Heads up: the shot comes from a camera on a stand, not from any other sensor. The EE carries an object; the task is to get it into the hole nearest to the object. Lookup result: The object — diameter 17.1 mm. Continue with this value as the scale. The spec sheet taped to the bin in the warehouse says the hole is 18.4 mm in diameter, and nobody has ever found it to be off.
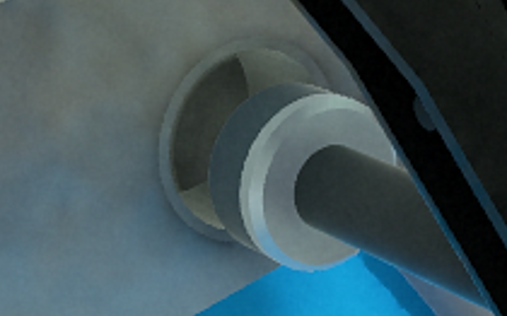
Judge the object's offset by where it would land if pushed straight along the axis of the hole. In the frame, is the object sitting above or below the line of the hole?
Below
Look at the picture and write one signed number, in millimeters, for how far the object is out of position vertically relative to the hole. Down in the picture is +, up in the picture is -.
+1 mm
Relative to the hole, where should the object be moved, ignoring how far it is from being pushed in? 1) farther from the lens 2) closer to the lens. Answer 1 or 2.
2
